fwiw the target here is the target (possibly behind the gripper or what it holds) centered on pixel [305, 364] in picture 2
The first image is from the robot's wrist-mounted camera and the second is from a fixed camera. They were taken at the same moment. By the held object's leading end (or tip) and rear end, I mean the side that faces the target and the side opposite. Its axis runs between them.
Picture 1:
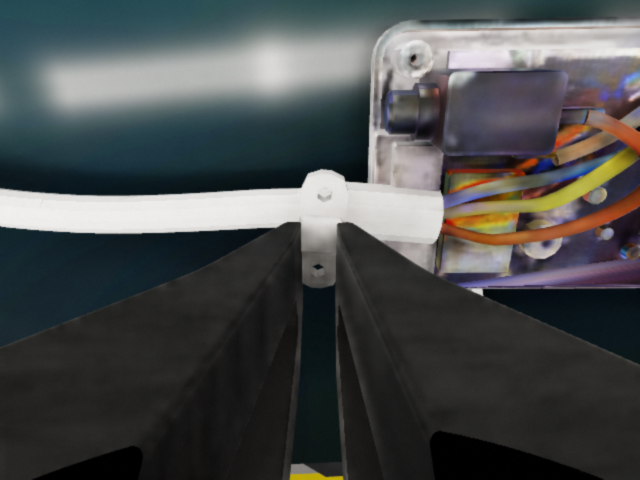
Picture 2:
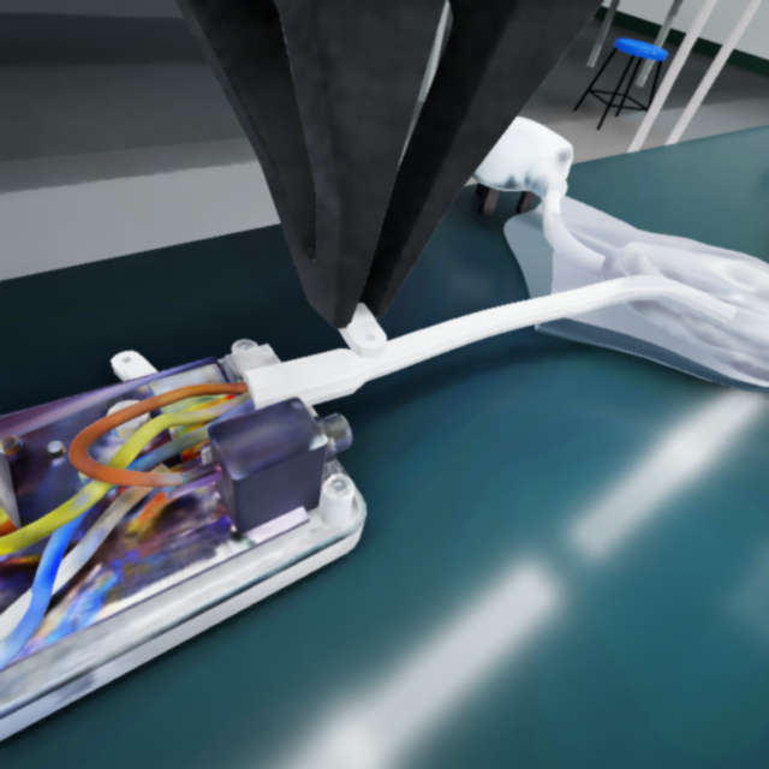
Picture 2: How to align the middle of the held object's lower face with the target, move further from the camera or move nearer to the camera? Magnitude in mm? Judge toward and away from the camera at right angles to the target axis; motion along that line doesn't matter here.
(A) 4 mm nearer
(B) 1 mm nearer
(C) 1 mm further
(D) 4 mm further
A

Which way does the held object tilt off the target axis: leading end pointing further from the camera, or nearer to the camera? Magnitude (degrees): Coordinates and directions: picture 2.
1° further

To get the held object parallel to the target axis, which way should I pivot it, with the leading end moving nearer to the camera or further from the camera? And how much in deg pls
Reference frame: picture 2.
1° nearer

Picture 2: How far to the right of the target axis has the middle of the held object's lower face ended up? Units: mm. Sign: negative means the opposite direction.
10

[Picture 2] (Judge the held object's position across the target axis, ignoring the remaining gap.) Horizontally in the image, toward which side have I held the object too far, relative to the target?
The right.

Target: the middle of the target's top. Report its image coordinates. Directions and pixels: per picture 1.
(374, 221)

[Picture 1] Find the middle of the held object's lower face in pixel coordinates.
(321, 227)

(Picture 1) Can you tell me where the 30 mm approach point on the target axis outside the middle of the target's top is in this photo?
(397, 299)

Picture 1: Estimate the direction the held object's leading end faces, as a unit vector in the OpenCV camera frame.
[0.02, -0.38, 0.93]

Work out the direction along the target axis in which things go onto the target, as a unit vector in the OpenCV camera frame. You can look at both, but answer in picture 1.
[0.02, -0.40, 0.92]

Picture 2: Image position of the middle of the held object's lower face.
(354, 327)

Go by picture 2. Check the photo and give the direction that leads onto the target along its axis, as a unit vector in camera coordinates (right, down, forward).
[-0.16, 0.69, 0.71]

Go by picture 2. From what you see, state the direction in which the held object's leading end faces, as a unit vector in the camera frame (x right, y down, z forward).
[-0.17, 0.68, 0.72]

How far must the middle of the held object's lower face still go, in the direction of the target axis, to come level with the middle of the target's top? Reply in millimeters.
10 mm

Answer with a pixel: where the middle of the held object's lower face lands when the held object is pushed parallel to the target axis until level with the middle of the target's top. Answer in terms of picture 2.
(349, 359)

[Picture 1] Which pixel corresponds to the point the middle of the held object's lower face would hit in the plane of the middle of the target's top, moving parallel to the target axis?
(322, 209)

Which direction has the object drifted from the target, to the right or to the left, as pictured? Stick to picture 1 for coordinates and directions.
It has drifted to the left.

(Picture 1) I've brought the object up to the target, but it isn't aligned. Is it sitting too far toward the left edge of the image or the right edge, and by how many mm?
The left edge, 10 mm
